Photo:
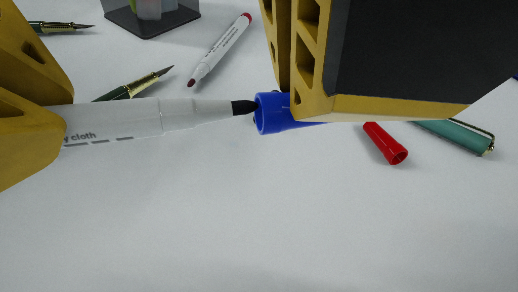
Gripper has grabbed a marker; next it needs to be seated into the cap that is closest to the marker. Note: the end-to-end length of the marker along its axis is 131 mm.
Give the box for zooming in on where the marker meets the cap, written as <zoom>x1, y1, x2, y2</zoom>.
<zoom>140, 10, 270, 140</zoom>
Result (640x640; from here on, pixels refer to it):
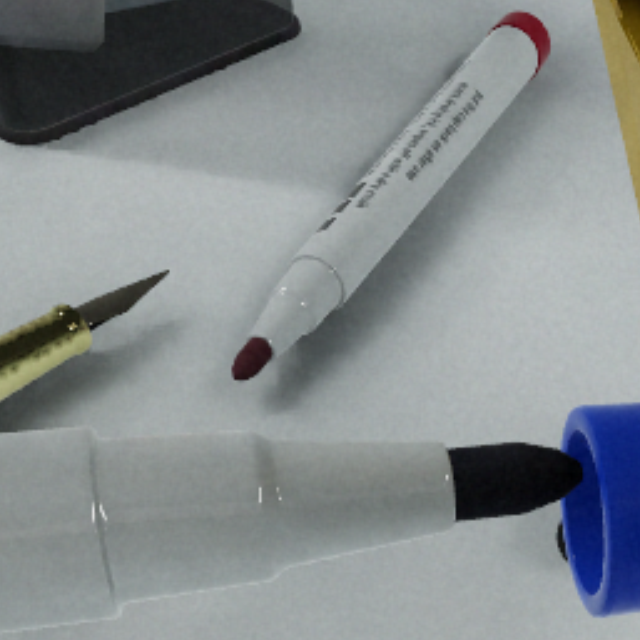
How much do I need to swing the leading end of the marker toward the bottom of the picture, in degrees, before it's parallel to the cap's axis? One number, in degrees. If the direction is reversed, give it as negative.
1
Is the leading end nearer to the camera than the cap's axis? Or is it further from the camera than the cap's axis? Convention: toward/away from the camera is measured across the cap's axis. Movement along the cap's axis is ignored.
nearer
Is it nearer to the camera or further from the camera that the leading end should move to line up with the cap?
further
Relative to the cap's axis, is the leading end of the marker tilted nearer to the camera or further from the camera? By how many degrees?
1° nearer
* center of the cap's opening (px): [582, 513]
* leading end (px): [581, 471]
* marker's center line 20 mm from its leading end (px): [261, 505]
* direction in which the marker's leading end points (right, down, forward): [0.97, -0.13, 0.20]
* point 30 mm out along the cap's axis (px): [108, 560]
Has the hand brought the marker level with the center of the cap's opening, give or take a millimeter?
yes
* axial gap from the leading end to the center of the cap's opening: 0.5 mm
